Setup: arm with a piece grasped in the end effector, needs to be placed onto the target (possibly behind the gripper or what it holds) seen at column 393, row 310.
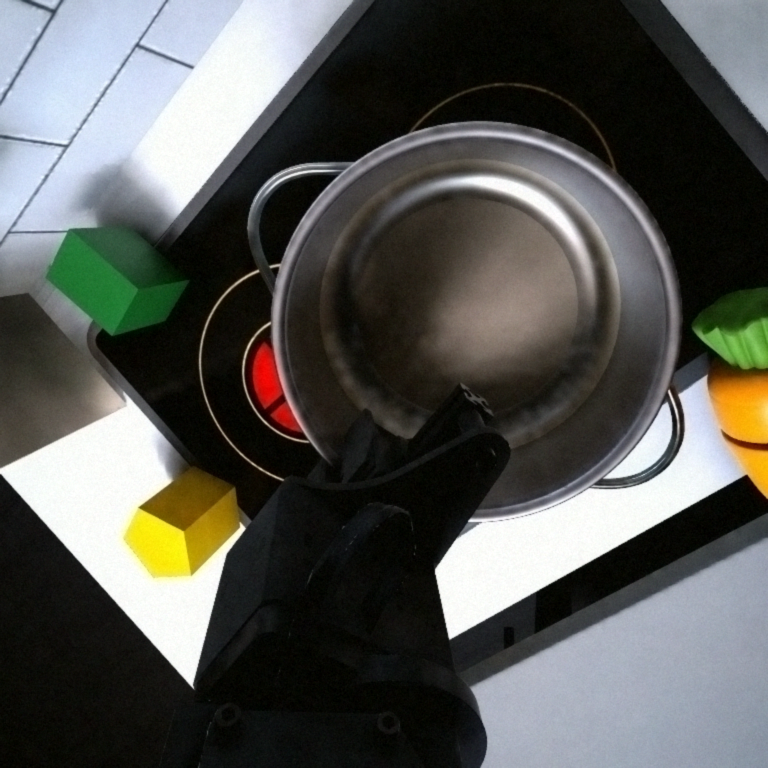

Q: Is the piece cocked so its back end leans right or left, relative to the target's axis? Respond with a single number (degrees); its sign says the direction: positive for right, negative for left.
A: 9
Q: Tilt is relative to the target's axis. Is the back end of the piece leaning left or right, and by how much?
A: Right, 9°
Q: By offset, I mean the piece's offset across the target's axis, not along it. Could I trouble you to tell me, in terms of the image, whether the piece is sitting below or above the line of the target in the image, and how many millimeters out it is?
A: Above, 3.2 mm
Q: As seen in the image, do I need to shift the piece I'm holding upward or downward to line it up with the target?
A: downward
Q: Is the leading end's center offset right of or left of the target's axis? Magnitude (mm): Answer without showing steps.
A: Right, 32.5 mm
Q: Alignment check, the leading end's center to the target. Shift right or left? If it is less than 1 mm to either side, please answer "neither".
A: Left
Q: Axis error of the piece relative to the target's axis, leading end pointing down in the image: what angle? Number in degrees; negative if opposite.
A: 1
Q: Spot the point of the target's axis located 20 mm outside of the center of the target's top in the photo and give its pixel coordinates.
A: [380, 318]
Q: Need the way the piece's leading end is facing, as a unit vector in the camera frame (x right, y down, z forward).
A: [0.12, -0.28, 0.95]
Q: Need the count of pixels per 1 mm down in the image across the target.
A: 2.3
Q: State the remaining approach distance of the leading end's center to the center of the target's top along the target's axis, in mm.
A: 15.6 mm
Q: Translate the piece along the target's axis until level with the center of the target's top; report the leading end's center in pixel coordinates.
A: [470, 306]
